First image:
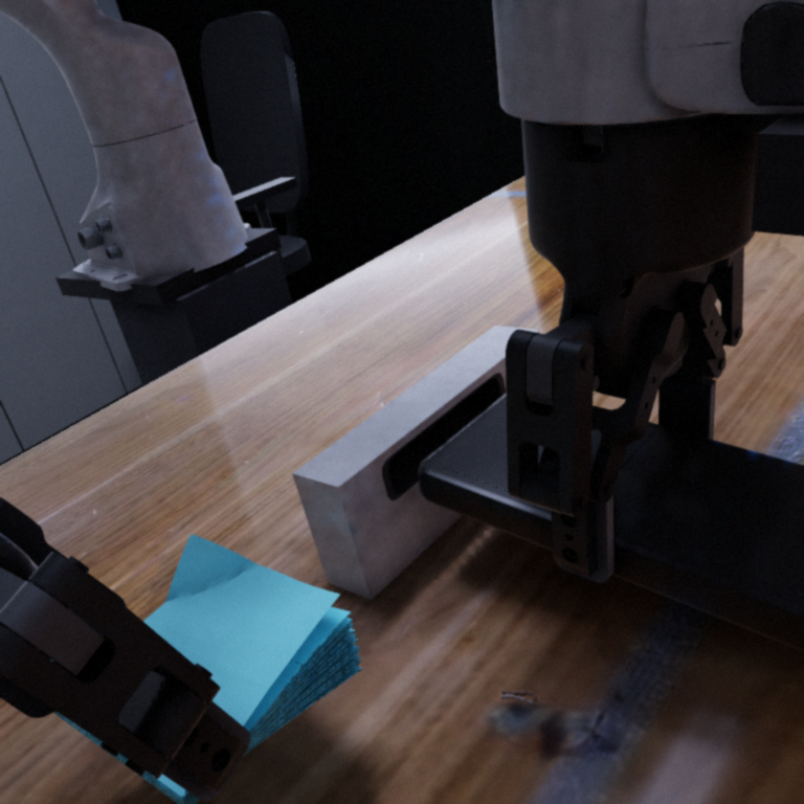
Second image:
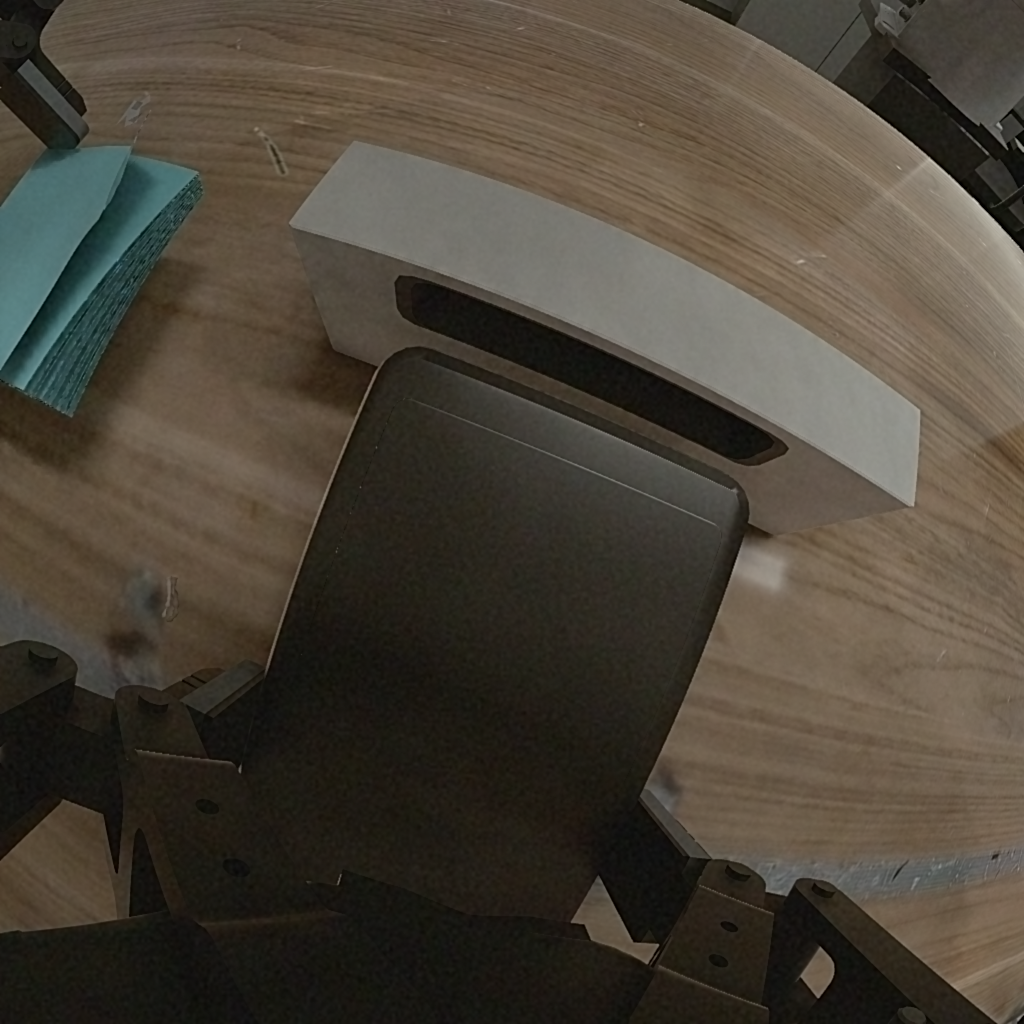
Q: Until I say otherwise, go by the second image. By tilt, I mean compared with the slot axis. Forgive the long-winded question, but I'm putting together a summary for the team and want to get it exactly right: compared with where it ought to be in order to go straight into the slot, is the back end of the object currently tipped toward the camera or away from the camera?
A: Away
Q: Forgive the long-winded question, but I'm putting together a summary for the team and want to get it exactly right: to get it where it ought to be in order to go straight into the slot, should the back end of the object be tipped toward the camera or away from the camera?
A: Toward
